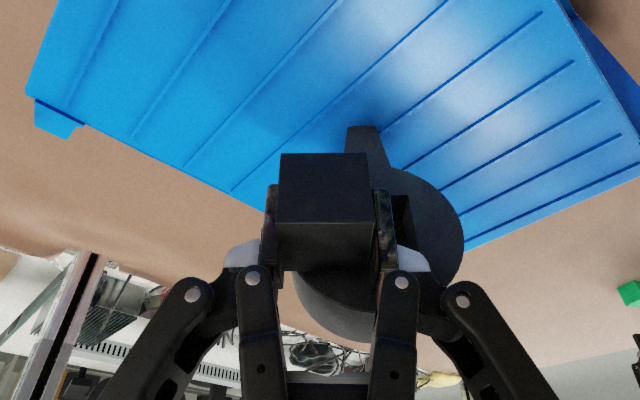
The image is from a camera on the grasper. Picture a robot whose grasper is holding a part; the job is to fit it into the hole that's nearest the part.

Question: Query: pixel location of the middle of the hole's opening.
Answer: (373,227)
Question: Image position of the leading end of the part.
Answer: (324,236)
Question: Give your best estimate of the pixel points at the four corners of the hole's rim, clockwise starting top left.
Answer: (331,197), (408,194), (421,262), (333,265)
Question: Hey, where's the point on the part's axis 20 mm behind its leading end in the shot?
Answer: (324,209)
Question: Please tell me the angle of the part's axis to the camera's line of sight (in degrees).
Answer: 33
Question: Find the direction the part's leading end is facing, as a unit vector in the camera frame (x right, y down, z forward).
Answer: [0.01, 0.63, 0.78]
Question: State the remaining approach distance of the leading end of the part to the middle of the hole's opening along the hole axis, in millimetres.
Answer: 2.0 mm
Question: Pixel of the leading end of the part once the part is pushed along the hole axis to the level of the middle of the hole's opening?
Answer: (324,238)
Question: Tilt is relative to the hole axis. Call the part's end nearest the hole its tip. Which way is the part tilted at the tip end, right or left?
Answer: Left
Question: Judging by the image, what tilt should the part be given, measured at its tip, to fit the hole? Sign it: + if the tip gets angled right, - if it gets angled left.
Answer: 2°
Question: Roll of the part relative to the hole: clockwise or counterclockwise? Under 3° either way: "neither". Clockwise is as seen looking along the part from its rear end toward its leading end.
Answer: neither
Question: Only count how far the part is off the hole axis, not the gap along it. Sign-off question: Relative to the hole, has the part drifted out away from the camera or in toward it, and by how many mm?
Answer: In toward the camera, 7.2 mm
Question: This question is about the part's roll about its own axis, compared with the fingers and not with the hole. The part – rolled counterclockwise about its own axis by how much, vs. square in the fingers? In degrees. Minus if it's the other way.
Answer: 1
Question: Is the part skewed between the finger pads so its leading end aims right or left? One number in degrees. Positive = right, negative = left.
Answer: 0
